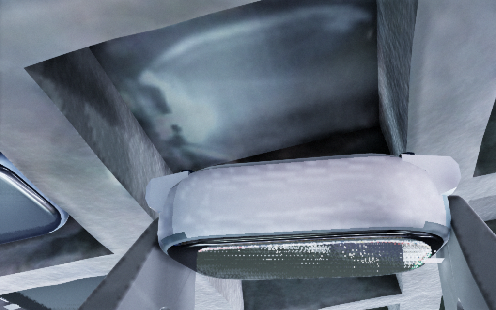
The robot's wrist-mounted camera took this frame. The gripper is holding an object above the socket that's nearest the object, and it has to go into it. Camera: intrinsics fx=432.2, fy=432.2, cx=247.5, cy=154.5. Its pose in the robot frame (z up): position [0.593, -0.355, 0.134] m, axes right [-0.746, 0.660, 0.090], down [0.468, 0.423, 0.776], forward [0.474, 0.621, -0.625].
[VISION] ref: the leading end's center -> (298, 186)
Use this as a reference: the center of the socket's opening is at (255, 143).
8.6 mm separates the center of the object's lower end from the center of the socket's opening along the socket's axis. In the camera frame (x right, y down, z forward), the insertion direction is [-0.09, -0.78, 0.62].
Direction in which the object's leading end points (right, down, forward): [0.00, -0.91, 0.41]
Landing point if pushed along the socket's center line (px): (291, 150)
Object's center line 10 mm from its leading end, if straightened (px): (308, 234)
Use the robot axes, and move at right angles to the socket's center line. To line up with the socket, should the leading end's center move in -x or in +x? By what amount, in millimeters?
+x, 3.4 mm
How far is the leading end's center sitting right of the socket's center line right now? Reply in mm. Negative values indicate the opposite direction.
+6.6
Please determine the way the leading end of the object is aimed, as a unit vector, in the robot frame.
[-0.23, -0.13, -0.96]
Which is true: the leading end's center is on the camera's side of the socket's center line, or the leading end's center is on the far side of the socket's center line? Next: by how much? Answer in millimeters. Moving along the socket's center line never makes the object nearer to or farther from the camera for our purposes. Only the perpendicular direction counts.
Far side, 4.0 mm
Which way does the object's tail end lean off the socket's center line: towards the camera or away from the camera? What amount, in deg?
Away, 14 degrees
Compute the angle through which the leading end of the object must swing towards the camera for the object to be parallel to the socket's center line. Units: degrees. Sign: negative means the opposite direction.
-14
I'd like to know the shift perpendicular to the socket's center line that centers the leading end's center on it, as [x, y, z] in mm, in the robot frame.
[3.4, -6.9, 0.0]
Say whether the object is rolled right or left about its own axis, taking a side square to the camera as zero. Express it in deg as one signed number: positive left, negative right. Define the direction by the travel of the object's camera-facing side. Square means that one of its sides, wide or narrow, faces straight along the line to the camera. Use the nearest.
+4
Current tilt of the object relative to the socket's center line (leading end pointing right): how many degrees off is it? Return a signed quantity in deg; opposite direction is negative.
+7
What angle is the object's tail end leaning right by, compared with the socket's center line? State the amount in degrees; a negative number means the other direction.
-7
